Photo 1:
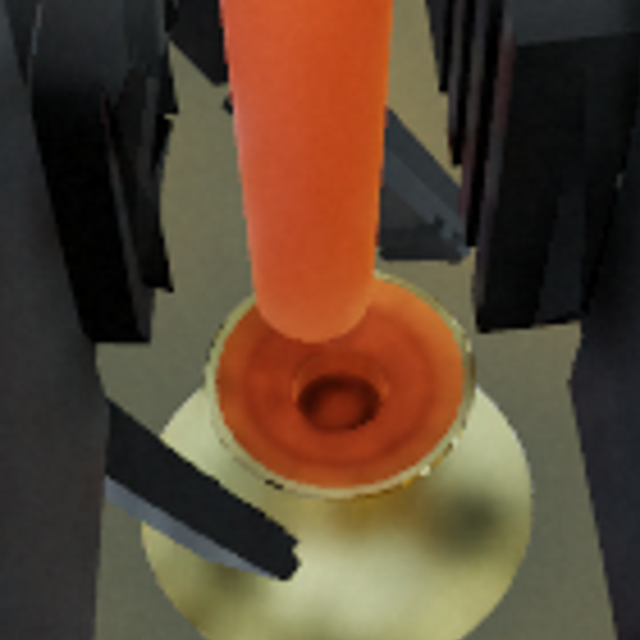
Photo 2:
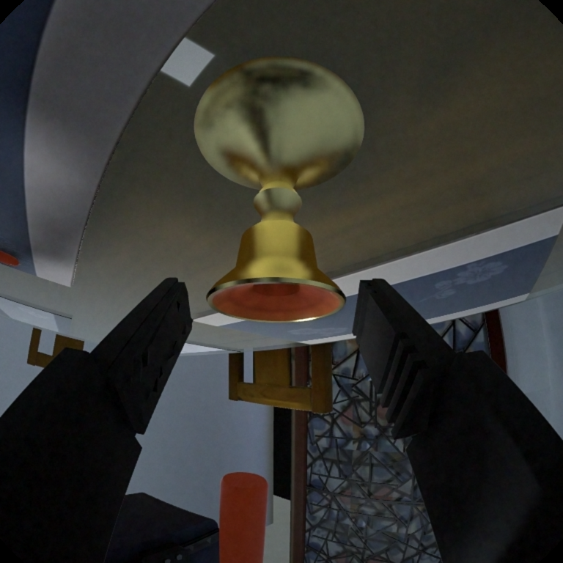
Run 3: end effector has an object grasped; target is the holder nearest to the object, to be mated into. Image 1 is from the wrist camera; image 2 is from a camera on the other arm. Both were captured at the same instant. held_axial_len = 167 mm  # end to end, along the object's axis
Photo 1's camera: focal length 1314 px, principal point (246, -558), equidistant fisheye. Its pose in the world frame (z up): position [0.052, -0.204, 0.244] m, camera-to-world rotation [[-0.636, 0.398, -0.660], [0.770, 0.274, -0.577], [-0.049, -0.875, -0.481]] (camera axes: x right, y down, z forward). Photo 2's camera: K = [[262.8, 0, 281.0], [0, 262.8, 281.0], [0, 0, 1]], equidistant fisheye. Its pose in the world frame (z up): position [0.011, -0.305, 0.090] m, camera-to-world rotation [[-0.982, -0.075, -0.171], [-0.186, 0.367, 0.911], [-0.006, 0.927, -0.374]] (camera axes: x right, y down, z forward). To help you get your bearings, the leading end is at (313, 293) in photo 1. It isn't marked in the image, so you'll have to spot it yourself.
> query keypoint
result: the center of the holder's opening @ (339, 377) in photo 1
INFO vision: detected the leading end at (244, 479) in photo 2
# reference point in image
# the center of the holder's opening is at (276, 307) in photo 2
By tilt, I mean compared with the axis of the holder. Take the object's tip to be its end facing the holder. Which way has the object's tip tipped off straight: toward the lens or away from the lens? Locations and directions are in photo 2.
Toward the lens, by 2.1°.

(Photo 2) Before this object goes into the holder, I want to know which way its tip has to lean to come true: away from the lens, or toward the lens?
Away from the lens

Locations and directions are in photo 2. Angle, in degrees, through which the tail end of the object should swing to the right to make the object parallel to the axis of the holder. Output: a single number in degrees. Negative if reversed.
3.1
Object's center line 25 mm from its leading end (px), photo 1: (311, 195)
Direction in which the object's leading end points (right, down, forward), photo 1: [0.05, 0.84, 0.54]
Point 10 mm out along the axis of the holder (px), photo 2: (275, 346)
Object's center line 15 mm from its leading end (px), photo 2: (242, 527)
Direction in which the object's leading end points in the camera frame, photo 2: [0.06, -0.94, 0.34]
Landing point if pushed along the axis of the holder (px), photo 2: (247, 307)
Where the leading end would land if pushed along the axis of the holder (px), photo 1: (316, 422)
